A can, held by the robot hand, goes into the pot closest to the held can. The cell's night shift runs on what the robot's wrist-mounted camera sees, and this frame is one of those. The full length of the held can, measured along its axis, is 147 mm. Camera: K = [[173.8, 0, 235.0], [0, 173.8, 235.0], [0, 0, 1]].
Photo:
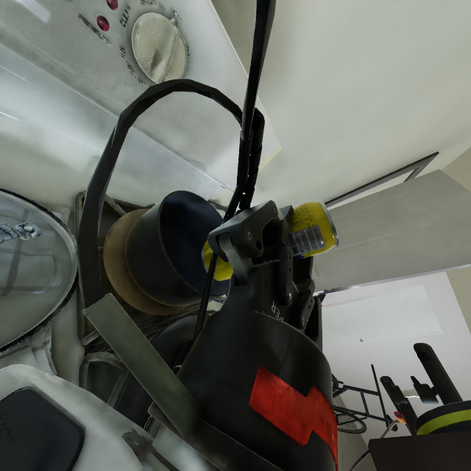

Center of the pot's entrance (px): (207, 240)
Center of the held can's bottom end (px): (211, 260)
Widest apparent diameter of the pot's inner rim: 110 px
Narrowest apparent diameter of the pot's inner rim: 65 px
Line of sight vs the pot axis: 56°
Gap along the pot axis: 10.6 mm
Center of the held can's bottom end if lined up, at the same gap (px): (212, 237)
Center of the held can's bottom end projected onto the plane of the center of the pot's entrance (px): (206, 263)
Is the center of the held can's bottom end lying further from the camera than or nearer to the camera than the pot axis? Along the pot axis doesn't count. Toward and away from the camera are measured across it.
Nearer
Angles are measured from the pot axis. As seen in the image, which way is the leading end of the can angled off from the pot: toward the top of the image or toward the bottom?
top
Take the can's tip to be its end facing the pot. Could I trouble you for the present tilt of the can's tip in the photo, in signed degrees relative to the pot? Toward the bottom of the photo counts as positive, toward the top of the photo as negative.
-5°
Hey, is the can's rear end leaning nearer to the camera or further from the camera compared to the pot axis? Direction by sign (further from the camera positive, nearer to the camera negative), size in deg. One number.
5
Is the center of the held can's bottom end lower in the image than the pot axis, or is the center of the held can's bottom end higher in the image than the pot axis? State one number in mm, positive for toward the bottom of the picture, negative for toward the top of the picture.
29.7
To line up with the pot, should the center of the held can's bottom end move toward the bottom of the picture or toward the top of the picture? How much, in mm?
29.7 mm up
